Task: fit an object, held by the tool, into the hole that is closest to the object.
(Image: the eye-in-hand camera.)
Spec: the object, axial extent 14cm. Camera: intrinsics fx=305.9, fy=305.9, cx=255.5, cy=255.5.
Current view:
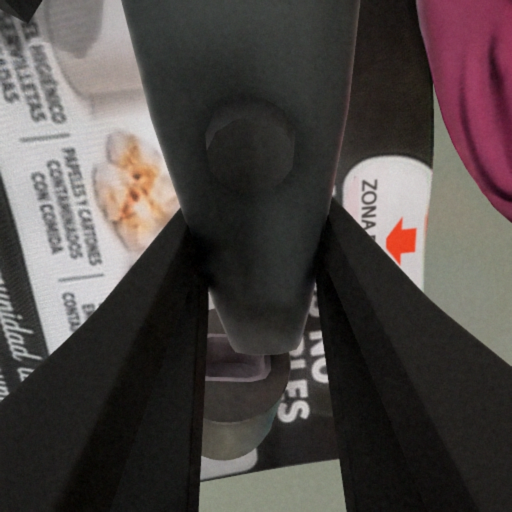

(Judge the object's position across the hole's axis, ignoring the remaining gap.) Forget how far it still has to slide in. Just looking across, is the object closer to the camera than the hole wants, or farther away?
farther away

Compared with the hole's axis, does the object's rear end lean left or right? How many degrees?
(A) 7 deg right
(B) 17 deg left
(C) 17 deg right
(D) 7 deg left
D

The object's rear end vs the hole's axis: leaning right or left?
Left

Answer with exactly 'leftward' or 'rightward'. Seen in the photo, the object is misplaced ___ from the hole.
rightward

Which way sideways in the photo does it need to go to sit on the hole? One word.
left

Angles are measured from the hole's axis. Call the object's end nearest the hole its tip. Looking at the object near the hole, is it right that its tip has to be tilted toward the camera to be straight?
Yes
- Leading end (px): x=265, y=341
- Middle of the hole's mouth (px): x=229, y=356
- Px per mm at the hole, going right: 2.7
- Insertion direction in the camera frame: [-0.10, 0.72, 0.68]
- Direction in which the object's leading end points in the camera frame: [0.05, 0.60, 0.80]
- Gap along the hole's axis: 4.9 mm
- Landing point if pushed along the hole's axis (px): x=264, y=348
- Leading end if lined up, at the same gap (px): x=229, y=349
